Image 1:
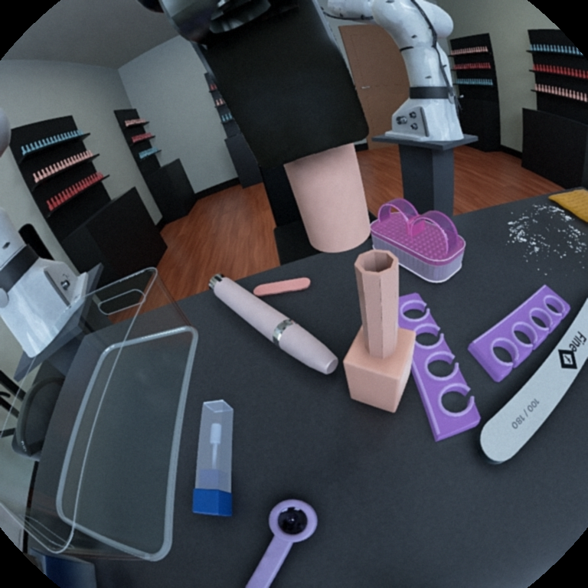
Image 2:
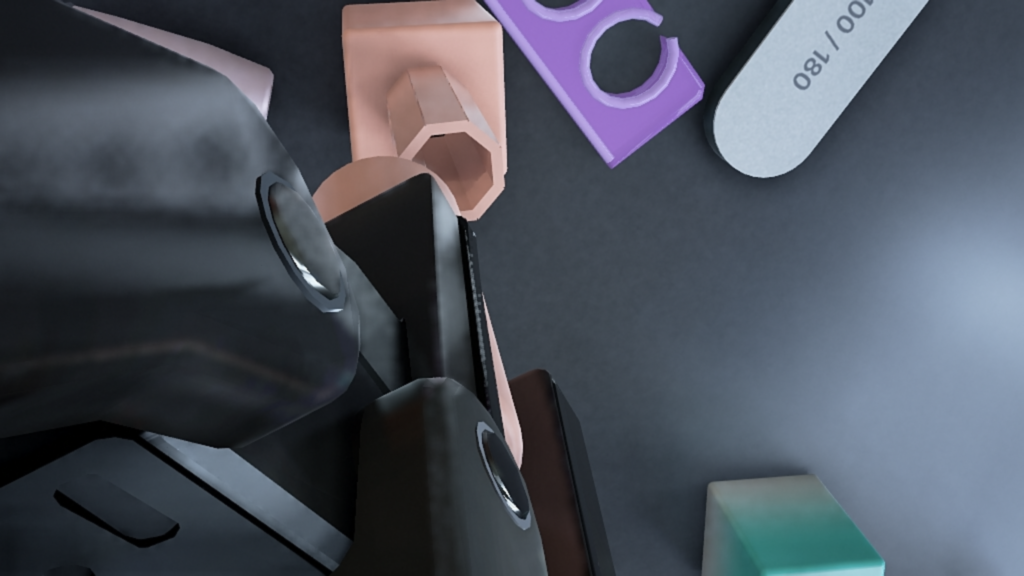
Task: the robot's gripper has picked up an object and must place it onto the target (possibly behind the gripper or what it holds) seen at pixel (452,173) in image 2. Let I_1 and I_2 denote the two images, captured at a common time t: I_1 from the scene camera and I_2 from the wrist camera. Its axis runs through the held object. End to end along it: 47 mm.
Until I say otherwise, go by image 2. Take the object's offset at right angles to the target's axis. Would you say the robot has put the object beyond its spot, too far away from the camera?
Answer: Yes
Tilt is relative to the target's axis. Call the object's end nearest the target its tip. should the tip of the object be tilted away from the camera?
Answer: yes
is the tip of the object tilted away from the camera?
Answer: no
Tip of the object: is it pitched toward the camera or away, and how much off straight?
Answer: Toward, 6°
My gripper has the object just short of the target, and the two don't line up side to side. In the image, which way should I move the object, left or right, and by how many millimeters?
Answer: Right, 9.5 mm
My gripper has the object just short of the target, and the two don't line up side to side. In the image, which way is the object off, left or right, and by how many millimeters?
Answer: Left, 9.5 mm
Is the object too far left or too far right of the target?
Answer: left
